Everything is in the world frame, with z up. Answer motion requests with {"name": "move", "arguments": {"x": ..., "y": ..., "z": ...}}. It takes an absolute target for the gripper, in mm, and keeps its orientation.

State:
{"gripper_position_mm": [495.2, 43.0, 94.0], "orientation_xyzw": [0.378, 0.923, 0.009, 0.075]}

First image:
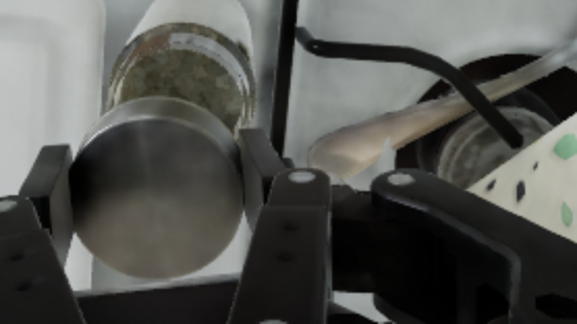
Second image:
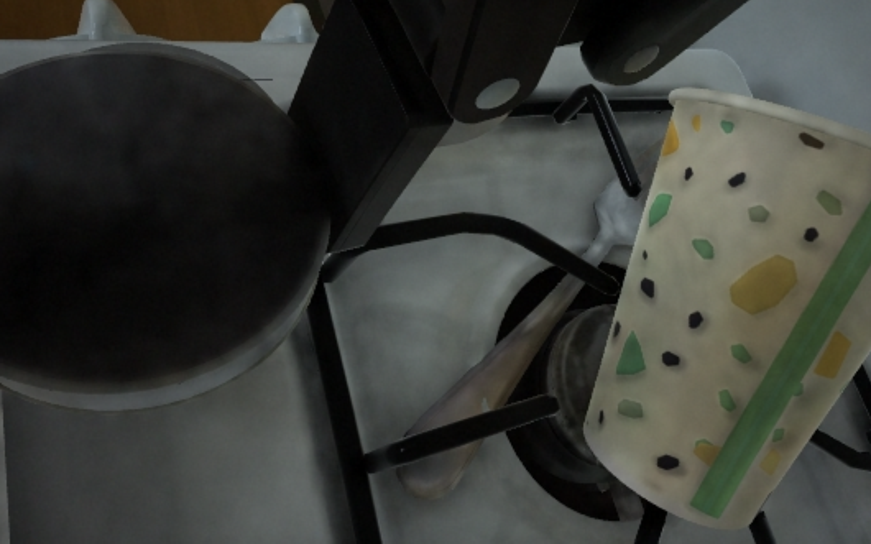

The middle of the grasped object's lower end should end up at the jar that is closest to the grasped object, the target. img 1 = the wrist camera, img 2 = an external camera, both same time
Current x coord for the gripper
495.2 mm

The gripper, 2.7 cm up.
{"name": "move", "arguments": {"x": 495.2, "y": 43.0, "z": 121.0}}

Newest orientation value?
[0.378, 0.923, 0.009, 0.075]
